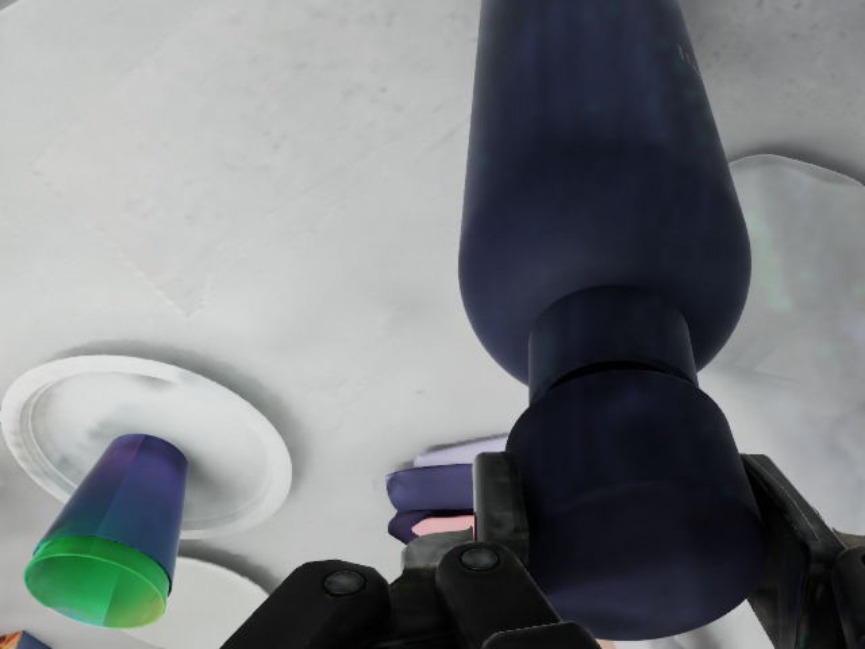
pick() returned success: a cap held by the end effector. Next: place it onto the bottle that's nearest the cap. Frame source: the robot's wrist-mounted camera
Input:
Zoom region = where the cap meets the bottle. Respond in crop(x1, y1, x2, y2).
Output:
crop(280, 119, 810, 649)
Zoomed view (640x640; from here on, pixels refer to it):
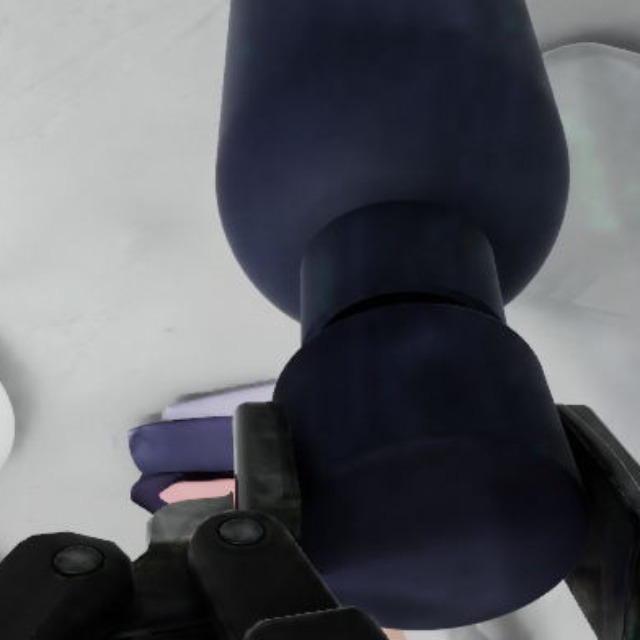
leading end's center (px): [405, 401]
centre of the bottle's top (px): [404, 356]
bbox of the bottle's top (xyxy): [300, 283, 510, 420]
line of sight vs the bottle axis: 49°
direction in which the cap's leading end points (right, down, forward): [0.02, -0.62, 0.79]
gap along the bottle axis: 19.1 mm
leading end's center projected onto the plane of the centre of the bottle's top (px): [397, 313]
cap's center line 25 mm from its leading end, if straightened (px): [418, 540]

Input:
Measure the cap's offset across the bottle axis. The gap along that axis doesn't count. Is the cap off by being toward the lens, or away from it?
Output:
Toward the lens, 11.2 mm.

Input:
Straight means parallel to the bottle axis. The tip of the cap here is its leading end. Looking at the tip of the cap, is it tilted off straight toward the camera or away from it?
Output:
Away

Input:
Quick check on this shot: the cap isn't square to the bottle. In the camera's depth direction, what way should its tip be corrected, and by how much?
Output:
Toward the camera, 4°
